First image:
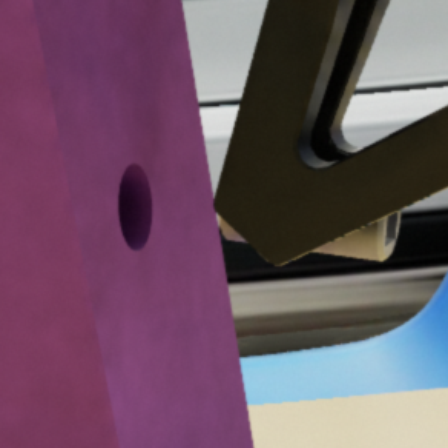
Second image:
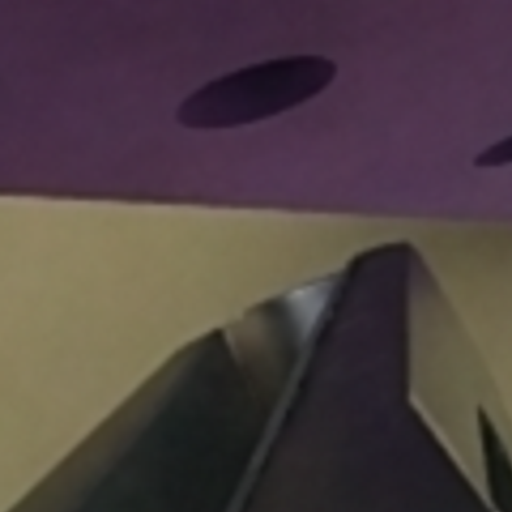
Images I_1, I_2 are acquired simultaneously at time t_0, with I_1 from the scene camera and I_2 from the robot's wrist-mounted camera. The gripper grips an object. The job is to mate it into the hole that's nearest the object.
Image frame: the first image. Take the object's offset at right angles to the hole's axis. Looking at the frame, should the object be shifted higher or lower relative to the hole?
Lower
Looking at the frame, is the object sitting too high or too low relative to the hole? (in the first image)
Too high
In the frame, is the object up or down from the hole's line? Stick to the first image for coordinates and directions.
It's up from the line in the frame.
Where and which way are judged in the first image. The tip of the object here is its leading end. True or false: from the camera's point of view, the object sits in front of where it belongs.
True
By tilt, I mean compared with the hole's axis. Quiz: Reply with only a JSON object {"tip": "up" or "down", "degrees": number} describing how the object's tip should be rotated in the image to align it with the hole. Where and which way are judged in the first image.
{"tip": "down", "degrees": 9}
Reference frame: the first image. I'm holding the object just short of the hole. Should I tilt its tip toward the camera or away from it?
Away from the camera.
